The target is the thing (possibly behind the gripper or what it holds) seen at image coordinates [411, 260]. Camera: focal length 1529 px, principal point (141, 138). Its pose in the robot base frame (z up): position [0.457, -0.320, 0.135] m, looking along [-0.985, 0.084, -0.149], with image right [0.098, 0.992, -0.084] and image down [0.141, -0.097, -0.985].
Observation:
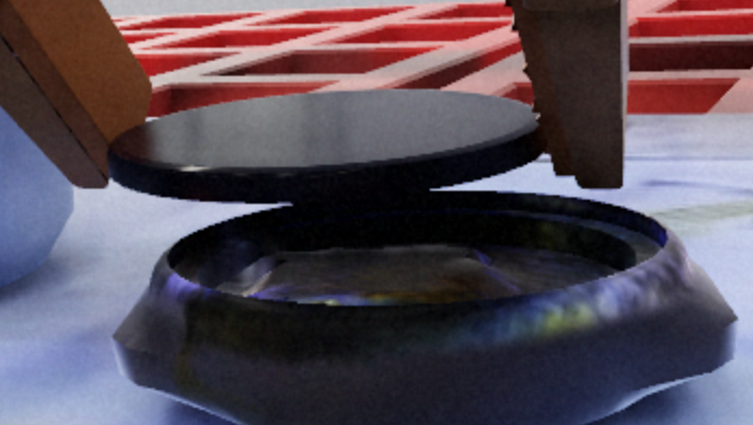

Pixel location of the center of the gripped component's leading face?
(324, 152)
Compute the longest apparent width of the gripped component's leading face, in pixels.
440
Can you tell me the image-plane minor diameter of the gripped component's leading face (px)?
86
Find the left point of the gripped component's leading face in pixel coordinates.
(110, 165)
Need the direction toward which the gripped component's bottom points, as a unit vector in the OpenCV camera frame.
[0.09, 0.98, 0.18]
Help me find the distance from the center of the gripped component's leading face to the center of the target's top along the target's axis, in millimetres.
8.1
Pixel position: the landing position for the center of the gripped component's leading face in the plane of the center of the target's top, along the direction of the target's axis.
(329, 229)
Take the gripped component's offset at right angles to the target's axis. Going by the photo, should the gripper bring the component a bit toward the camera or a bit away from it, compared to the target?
A bit toward the camera, 15.0 mm.
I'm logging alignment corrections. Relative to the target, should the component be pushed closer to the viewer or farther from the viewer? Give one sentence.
It should be pushed closer to the viewer.
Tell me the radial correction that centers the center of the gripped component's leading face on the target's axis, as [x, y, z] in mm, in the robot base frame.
[16.4, 4.1, 0.0]
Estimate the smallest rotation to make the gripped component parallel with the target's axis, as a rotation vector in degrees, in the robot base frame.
[0, -2, 0]
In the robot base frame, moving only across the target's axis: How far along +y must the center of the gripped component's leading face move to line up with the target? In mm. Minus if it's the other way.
+4.1
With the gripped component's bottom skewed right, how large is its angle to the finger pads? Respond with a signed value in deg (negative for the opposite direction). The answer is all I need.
0.0
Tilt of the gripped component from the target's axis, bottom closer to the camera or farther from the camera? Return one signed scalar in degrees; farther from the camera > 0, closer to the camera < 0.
+1.6
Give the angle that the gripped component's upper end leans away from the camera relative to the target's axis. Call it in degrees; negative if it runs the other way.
-1.6
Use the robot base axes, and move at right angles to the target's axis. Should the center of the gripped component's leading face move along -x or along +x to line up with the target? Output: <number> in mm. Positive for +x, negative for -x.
+16.4
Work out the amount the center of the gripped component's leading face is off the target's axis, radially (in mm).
16.9
